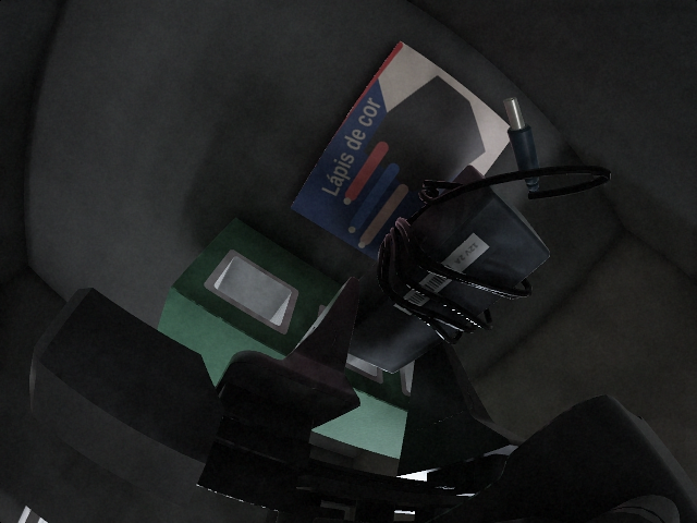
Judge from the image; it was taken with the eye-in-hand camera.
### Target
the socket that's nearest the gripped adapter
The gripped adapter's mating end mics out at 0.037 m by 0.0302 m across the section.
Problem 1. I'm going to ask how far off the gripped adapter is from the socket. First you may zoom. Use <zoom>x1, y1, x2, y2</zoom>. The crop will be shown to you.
<zoom>230, 90, 580, 440</zoom>
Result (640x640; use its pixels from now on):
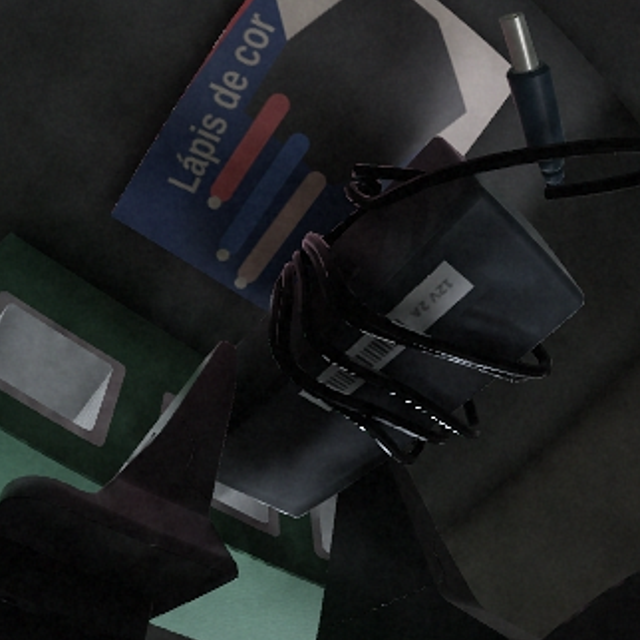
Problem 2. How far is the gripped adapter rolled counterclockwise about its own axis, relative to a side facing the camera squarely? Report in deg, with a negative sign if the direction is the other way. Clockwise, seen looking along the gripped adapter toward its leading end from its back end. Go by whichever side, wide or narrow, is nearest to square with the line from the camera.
34
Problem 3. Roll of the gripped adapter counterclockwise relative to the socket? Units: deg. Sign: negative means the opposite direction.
1
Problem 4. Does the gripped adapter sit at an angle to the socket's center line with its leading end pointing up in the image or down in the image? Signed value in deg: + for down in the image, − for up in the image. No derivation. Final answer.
-3
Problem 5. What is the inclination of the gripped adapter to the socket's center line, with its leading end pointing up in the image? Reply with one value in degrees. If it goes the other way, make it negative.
3
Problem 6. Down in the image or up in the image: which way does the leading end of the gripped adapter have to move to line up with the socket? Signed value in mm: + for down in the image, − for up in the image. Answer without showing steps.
-2.9
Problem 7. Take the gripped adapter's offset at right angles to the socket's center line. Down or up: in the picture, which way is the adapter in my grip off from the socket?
down
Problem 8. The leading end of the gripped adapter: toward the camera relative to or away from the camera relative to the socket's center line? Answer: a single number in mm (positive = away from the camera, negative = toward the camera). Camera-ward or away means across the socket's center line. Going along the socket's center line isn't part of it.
-12.8
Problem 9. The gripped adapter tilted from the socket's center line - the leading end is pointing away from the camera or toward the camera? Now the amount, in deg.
Away, 7 deg
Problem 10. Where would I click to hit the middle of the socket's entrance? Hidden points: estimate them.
(220,463)
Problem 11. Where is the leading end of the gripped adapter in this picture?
(246,452)
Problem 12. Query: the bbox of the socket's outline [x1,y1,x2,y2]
[163, 402, 268, 525]
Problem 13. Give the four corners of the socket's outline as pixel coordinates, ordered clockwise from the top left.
(174,402), (266,455), (268,525), (163,472)
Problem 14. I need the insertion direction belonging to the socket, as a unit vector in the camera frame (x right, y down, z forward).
[-0.59, 0.69, 0.42]
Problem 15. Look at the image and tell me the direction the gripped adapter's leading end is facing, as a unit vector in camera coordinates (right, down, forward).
[-0.56, 0.63, 0.53]
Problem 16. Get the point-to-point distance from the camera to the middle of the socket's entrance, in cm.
17.2 cm
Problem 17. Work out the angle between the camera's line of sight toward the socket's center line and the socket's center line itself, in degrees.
54 deg
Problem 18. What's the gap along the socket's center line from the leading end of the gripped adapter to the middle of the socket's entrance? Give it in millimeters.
18.1 mm
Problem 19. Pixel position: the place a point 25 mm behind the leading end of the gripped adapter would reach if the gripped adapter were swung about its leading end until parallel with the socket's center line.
(307,395)
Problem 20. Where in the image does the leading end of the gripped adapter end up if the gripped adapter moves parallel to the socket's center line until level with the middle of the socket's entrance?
(208,487)
